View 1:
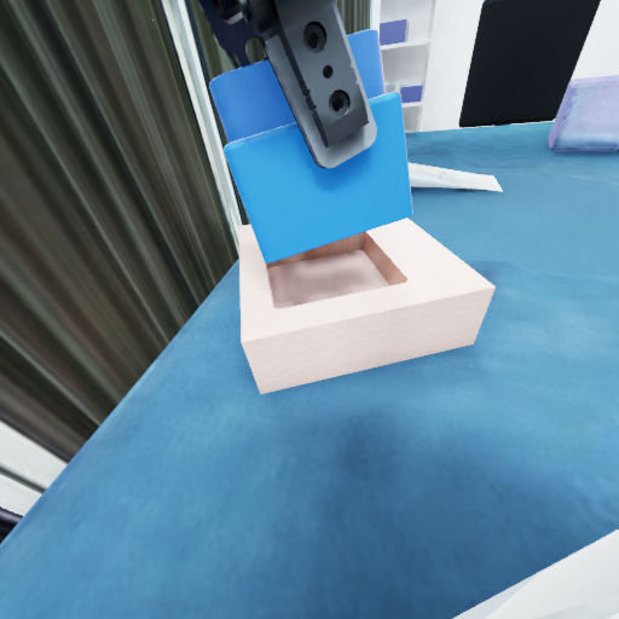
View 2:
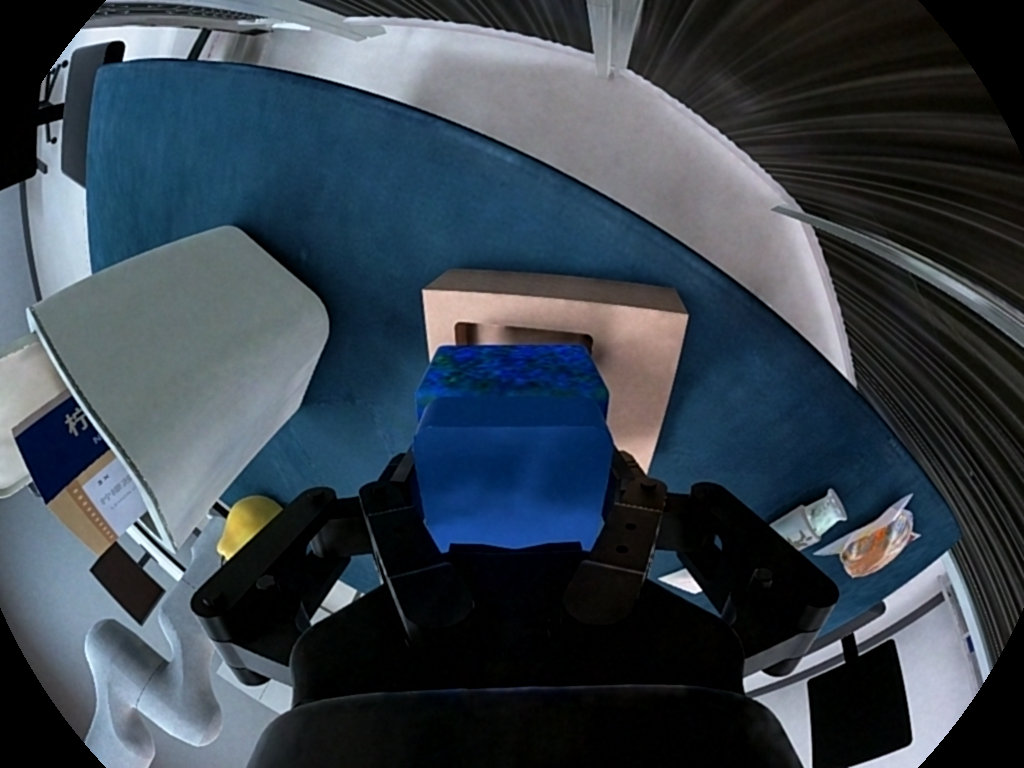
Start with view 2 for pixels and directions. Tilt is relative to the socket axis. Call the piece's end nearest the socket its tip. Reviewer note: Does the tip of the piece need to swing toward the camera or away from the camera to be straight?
The tip needs to swing 11° toward the camera.
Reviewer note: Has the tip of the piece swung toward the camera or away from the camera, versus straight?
The tip has swung 11° away from the camera.
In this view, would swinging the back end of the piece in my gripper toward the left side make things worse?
No
